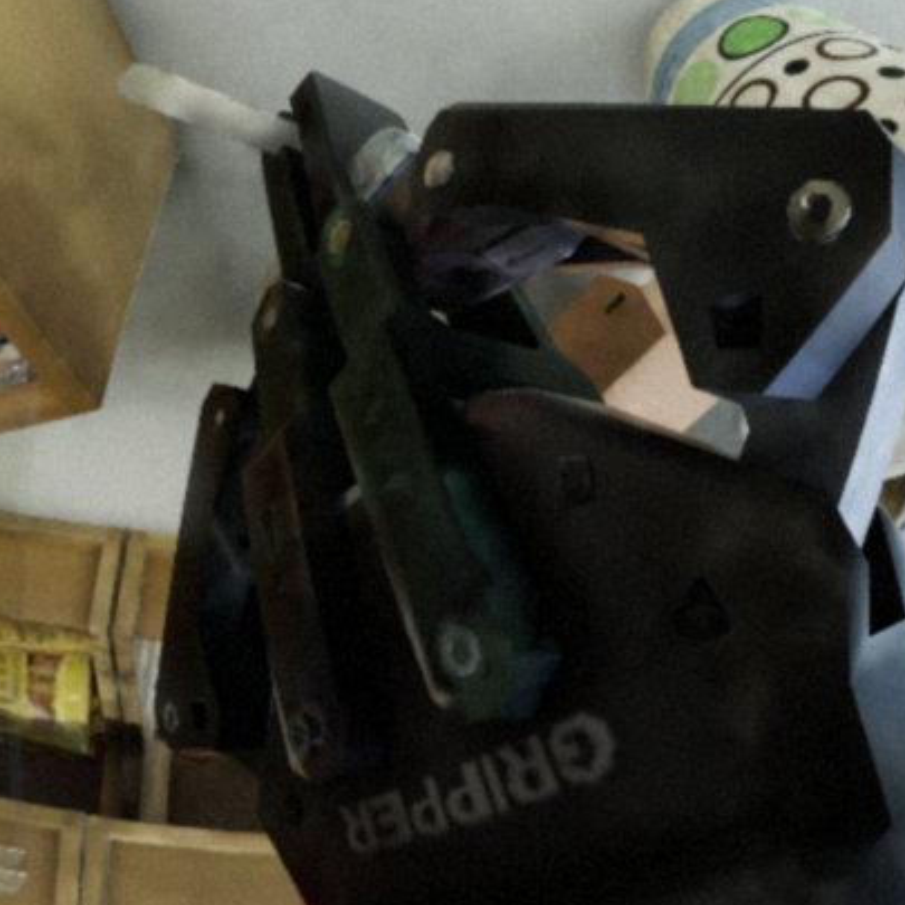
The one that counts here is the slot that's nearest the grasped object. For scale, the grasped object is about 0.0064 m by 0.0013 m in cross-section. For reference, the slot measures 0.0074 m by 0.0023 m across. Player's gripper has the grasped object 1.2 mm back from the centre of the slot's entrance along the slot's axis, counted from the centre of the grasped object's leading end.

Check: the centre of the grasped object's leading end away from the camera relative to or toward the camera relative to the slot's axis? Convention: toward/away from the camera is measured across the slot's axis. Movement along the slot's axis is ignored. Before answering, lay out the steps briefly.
Leading end at (650, 277), slot at (614, 303)
Gap along the axis ≈ 1.2 mm
Pushed straight in, it lands at (653, 278)
Its miss has a component of 27.6 px toward the camera
Scale that way ≈ 2.83 px/mm
Offset = 27.6 / 2.83 = 9.8 mm
Answer: Toward

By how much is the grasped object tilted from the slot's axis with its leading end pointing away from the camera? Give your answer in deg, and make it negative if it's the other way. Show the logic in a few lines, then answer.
If it were straight, the grasped object would be seen about 40° from end-on
It's seen about 35° from end-on
Its tail end leans 40 - 35 = 5° toward the camera, so its leading end points away from the camera
Answer: 5
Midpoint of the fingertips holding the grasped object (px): (327, 125)
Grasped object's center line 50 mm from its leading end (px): (522, 229)
